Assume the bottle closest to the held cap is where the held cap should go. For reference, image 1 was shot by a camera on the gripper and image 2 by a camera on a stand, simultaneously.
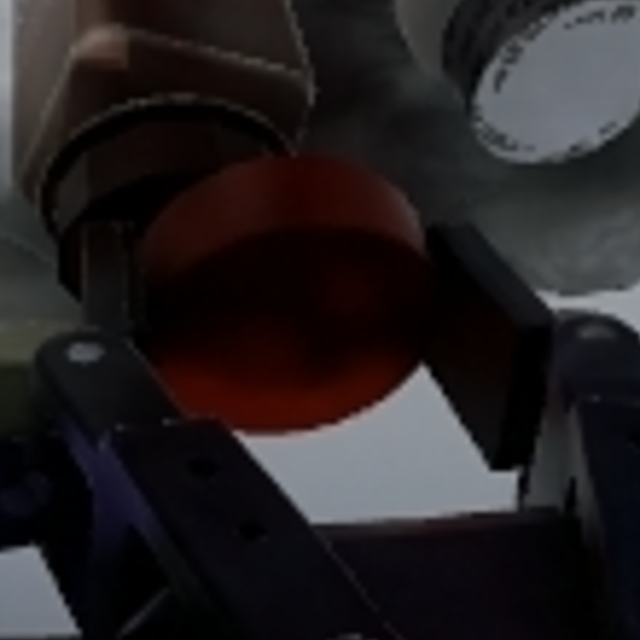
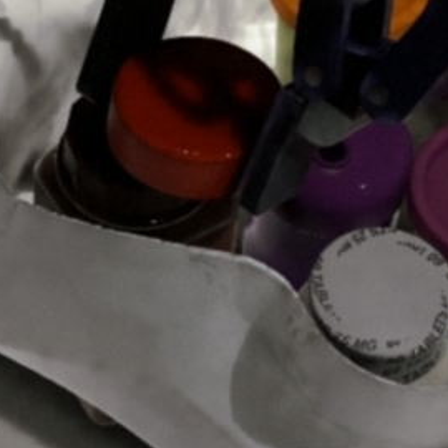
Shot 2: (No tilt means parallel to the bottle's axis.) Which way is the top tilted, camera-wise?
Away from the camera.

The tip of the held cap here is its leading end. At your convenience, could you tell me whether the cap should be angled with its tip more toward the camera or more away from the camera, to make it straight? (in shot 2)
Away

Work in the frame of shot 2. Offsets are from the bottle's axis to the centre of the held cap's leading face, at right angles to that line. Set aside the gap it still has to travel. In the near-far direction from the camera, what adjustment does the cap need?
Move it farther from the camera.

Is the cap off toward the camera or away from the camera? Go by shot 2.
toward the camera

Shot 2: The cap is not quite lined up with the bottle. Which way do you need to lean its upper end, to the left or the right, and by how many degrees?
To the left, 3°

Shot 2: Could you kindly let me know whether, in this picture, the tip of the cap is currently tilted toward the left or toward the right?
The tip is tilted toward the left.

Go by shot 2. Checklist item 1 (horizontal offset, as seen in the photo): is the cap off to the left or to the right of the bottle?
Right
